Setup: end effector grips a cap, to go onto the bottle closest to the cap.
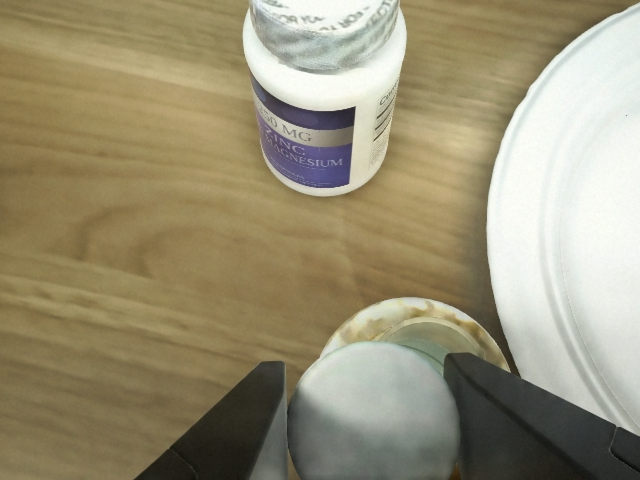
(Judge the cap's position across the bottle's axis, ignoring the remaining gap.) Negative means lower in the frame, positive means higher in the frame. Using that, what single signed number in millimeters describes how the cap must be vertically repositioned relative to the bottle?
+8.9 mm

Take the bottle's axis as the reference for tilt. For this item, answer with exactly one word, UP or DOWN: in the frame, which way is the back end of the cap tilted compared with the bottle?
DOWN

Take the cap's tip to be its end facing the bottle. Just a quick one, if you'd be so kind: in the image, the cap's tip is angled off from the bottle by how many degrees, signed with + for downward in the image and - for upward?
-10°

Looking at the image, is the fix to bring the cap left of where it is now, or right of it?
The fix is to bring it right.

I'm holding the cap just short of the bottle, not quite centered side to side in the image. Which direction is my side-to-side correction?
Rightward.

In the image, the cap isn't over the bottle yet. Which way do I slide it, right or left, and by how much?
Right, 11.3 mm
